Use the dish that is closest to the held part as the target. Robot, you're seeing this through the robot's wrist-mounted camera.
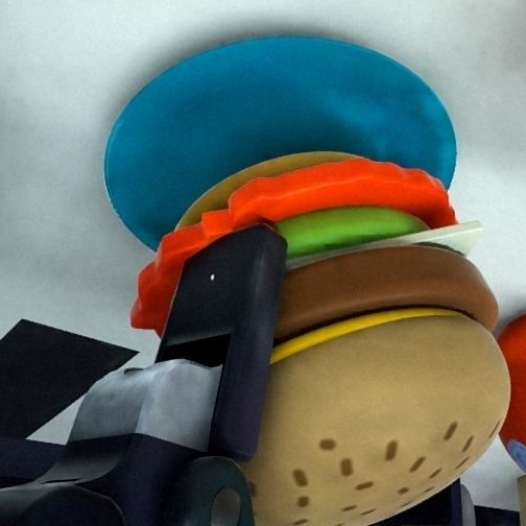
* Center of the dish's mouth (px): (288, 185)
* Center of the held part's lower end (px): (289, 224)
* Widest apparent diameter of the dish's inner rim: 322 px
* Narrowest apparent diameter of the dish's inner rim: 218 px
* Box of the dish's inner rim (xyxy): [120, 56, 442, 274]
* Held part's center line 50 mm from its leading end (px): (344, 426)
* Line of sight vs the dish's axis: 47.3°
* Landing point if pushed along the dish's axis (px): (286, 182)
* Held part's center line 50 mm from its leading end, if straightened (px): (305, 428)

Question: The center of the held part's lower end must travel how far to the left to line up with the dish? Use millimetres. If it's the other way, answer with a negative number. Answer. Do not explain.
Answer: -0.3

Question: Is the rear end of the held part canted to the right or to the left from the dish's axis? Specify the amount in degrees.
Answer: Right, 9.0°

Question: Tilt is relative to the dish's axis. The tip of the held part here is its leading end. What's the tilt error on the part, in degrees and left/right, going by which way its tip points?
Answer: 9.0° left

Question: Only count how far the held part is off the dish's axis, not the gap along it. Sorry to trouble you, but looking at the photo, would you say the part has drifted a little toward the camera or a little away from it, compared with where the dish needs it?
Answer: toward

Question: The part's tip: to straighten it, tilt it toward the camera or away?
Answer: Away, by 4.9°.

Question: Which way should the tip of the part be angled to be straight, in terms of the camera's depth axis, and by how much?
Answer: Away from the camera, 4.9°
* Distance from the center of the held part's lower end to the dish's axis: 1.3 mm
